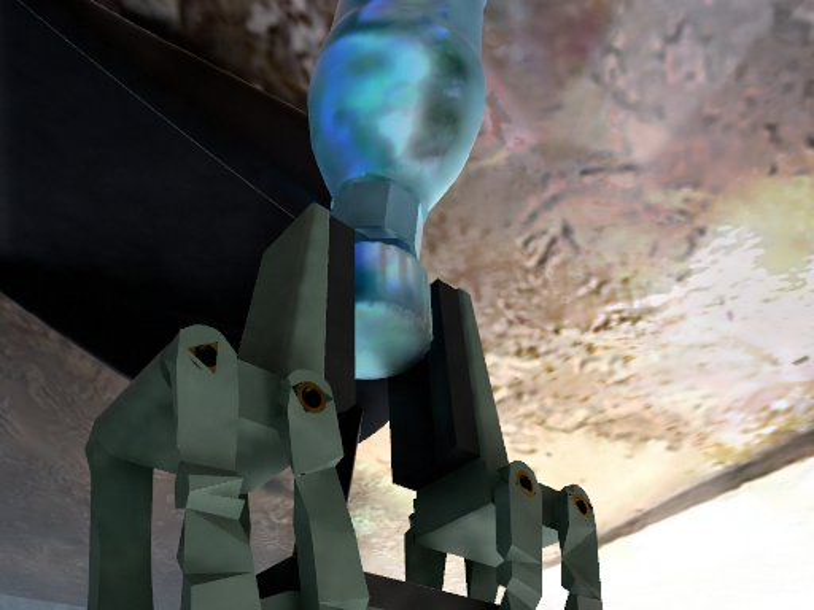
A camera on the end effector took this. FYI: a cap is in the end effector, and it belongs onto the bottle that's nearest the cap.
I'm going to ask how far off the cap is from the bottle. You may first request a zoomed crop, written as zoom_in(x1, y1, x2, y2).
zoom_in(260, 170, 490, 400)
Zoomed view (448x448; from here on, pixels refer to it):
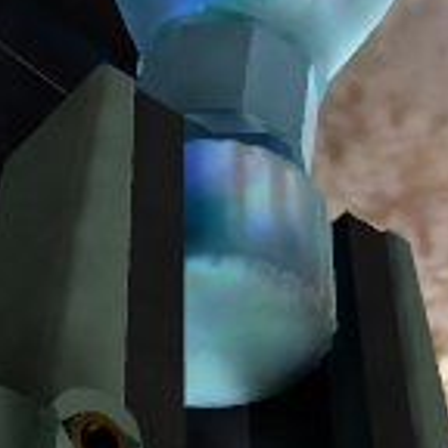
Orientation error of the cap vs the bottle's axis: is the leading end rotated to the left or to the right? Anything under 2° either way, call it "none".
left
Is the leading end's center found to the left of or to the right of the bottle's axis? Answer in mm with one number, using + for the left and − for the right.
-0.2
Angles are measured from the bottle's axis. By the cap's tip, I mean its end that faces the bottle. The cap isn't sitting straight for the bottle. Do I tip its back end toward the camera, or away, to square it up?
Away
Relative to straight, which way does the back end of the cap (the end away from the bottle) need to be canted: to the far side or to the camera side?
Far side
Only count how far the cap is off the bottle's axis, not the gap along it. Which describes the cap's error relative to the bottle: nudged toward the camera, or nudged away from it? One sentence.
It's nudged toward the camera.
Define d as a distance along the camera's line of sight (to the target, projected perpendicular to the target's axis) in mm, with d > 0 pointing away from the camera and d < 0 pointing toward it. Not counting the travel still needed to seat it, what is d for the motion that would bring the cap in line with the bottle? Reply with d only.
4.3
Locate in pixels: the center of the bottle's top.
(217, 166)
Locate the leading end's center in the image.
(209, 222)
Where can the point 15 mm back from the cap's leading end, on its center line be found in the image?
(209, 311)
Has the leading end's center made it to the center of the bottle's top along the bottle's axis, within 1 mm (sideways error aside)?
no
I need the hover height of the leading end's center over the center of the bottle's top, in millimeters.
13.0 mm
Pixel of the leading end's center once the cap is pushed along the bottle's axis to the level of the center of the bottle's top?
(221, 147)
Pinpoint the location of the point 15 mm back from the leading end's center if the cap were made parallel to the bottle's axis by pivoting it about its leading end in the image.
(193, 317)
